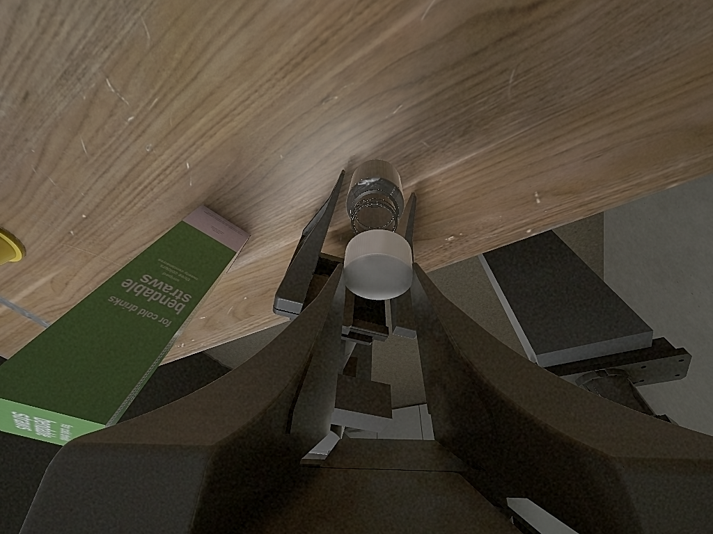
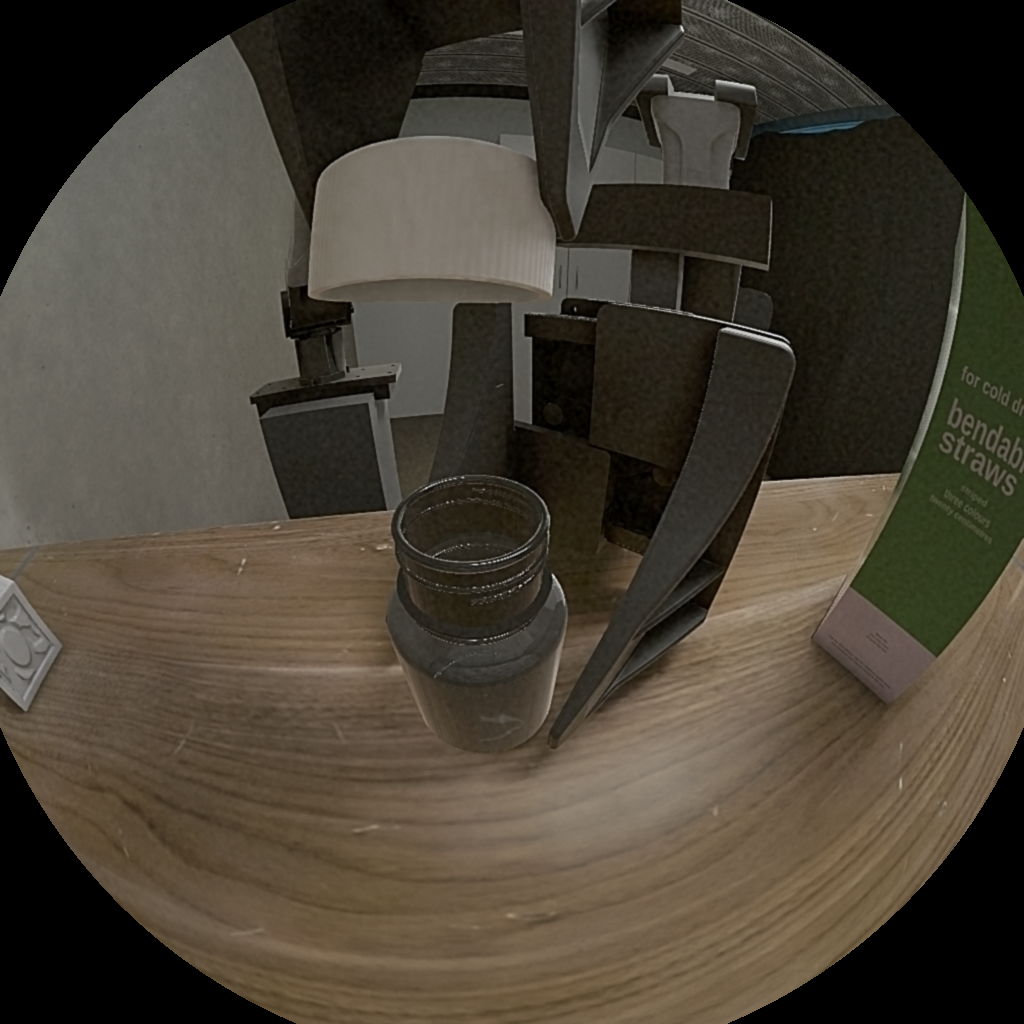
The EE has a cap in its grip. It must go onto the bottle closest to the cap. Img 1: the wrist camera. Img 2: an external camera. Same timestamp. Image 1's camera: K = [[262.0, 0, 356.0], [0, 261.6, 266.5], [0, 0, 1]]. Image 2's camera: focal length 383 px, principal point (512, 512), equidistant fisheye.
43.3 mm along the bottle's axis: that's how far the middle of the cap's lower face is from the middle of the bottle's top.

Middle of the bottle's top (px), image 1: (374, 224)
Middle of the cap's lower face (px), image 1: (378, 254)
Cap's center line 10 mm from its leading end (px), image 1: (377, 267)
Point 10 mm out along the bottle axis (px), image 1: (373, 231)
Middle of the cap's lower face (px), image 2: (429, 293)
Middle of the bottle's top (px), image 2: (469, 512)
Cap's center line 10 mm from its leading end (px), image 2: (433, 233)
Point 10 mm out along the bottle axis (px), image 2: (467, 469)
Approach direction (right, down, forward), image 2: [-0.01, 0.82, 0.57]
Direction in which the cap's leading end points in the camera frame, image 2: [-0.07, 0.89, 0.44]
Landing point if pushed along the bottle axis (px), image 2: (446, 521)
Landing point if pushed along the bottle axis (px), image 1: (378, 219)
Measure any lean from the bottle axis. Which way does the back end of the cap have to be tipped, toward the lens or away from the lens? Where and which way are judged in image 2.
Toward the lens
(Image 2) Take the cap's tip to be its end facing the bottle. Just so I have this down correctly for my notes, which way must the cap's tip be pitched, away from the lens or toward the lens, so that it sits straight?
Away
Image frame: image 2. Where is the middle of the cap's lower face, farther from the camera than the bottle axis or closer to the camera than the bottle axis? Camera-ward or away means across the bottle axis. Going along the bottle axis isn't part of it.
Closer
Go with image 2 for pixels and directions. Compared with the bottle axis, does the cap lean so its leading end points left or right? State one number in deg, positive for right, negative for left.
-4
